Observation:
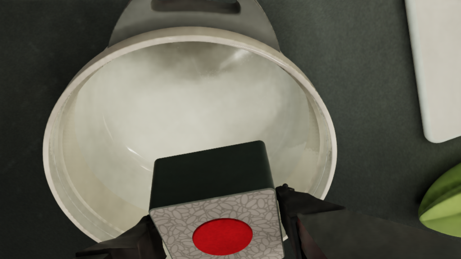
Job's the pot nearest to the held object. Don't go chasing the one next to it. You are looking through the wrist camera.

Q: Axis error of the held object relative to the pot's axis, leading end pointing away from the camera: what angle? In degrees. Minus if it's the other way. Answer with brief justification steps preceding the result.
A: If it were straight, the held object would be seen about 41° from end-on
It's seen about 48° from end-on
Its tail end leans 48 - 41 = 7° further from the camera, so its leading end points nearer to the camera
=> -7

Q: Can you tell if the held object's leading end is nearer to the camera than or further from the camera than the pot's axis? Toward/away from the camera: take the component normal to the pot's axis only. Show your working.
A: Leading end at (218, 184), pot at (195, 175)
Gap along the axis ≈ 16.1 mm
Pushed straight in, it lands at (216, 157)
Its miss has a component of 17.6 px nearer to the camera
Scale that way ≈ 1.99 px/mm
Offset = 17.6 / 1.99 = 8.8 mm
=> nearer

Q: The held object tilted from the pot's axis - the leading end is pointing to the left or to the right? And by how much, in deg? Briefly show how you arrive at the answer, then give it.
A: Leading end at (218, 184)
20 mm back along its center line: (222, 231)
If it were straight, that would be at (221, 226)
The difference has a component of 0.5 px to the right
At about 3.2 px/mm, that's 0.5 / 3.2 = 0.2 mm
Its tail end leans asin(0.2 / 20) = 1° that way, so its leading end points to the left
=> left, 1°
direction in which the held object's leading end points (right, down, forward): [-0.08, -0.63, 0.77]
